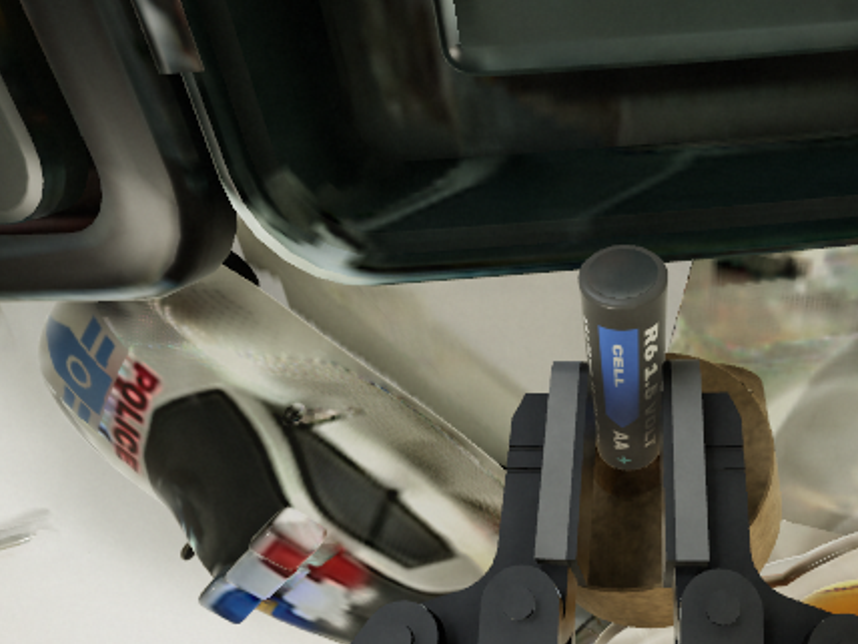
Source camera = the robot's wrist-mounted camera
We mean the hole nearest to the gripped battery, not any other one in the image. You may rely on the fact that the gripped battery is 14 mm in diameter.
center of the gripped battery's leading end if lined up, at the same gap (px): (621, 438)
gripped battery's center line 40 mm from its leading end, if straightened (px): (569, 321)
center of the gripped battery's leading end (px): (629, 446)
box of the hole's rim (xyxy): [590, 422, 674, 496]
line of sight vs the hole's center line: 34 degrees
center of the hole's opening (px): (631, 458)
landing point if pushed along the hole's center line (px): (638, 466)

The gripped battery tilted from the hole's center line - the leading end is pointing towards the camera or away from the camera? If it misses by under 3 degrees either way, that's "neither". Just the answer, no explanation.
away

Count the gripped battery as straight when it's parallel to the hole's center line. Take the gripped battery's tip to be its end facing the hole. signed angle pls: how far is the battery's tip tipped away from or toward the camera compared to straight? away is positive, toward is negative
+5°
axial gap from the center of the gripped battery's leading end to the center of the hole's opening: 8.7 mm

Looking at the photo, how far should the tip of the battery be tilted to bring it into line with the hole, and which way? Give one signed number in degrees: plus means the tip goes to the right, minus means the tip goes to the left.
12°
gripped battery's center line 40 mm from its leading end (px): (624, 315)

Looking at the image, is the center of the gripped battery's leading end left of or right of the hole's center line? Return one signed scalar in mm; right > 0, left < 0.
0.7

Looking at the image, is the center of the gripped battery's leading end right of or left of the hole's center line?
right

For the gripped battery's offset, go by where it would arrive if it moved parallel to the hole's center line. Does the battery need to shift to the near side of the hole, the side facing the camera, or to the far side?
far
